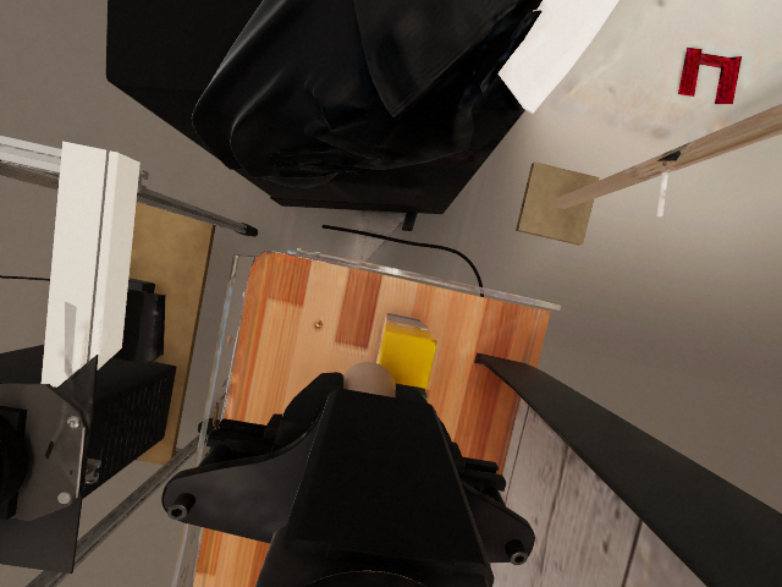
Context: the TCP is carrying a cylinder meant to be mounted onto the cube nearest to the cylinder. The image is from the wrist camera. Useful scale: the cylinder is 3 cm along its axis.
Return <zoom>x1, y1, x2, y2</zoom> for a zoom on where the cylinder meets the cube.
<zoom>260, 290, 470, 500</zoom>
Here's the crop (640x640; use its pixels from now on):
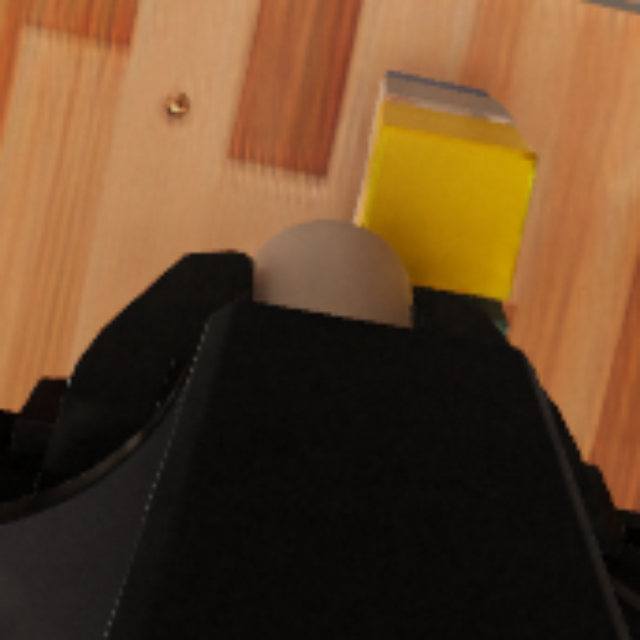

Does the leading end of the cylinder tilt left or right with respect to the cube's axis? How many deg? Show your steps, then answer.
Leading end at (326, 295)
10 mm back along its center line: (323, 328)
If it were straight, that would be at (323, 319)
The difference has a component of 0.6 px left
At about 6.24 px/mm, that's 0.6 / 6.24 = 0.1 mm
Its rear end leans asin(0.1 / 10) = 1° that way, so its leading end points right
Answer: 1° right

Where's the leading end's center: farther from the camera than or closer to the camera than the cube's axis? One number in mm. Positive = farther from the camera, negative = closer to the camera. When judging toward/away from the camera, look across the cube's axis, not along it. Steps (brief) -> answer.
Leading end at (326, 295), cube at (446, 215)
Gap along the axis ≈ 9.7 mm
Pushed straight on, it lands at (329, 275)
Its miss has a component of 51.1 px farther from the camera
Scale that way ≈ 5.37 px/mm
Offset = 51.1 / 5.37 = 9.5 mm
Answer: 9.5

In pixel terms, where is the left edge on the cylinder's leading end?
(241, 301)

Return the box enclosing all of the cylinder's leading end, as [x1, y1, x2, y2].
[241, 217, 411, 371]

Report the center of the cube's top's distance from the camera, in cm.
16.7 cm

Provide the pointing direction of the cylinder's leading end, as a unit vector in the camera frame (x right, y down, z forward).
[-0.03, -0.22, 0.97]

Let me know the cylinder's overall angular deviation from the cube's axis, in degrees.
9
